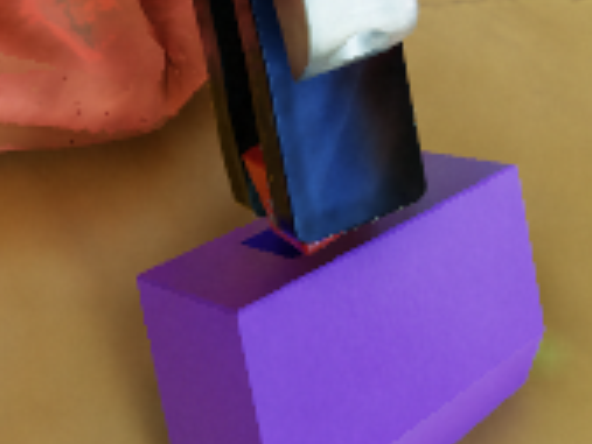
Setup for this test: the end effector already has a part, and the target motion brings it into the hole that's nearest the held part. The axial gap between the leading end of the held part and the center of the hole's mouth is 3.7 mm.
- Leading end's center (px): (332, 218)
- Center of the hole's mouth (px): (306, 230)
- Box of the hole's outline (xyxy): [237, 204, 374, 259]
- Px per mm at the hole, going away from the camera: 2.2
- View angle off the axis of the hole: 70°
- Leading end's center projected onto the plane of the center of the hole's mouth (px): (336, 240)
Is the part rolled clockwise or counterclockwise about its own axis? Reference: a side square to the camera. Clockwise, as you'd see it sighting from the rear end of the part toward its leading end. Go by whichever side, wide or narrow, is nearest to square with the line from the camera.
Counterclockwise
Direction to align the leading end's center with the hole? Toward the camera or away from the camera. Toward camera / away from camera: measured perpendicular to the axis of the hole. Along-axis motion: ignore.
Away
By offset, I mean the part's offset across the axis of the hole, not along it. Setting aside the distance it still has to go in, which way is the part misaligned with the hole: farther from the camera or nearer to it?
Nearer
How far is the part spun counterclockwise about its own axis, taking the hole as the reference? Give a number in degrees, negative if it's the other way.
-13
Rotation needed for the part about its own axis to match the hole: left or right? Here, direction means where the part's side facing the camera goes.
Right
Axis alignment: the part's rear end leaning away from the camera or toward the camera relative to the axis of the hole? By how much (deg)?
5° toward
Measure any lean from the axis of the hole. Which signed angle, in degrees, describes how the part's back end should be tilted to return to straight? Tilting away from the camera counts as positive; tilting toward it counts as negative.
+5°
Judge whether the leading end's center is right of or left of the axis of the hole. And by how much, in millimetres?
4.1 mm right
